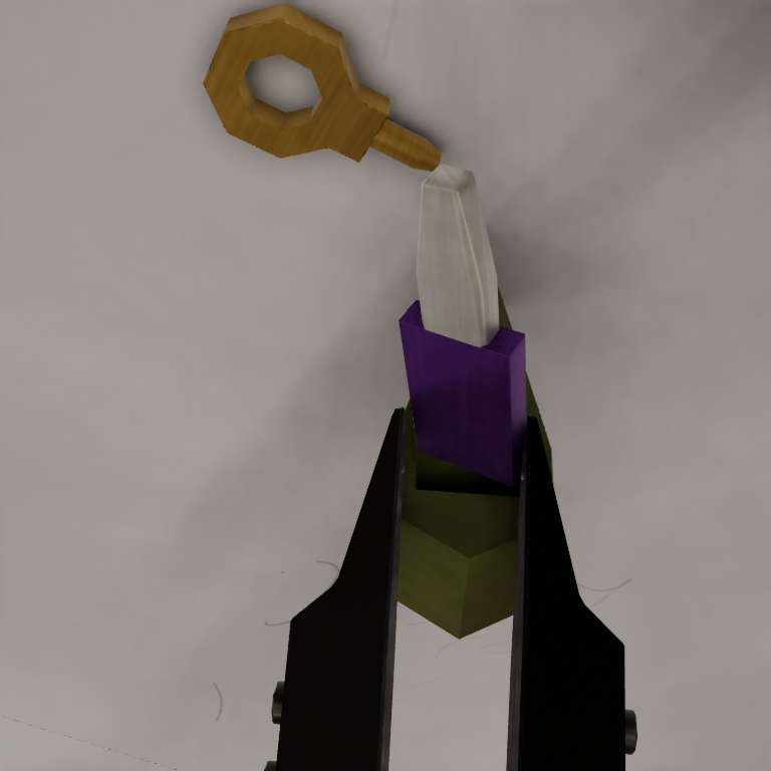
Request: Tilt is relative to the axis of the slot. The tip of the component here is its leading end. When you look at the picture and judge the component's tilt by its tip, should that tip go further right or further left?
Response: The tip should go further left.
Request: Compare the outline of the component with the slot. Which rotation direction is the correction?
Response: Counterclockwise
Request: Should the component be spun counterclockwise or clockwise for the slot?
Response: Counterclockwise
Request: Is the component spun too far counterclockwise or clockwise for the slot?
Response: Clockwise
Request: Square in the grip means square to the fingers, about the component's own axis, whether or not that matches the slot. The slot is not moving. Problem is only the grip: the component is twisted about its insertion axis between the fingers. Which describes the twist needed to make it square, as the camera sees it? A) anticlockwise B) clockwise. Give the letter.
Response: A
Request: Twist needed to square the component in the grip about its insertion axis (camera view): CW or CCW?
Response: CCW
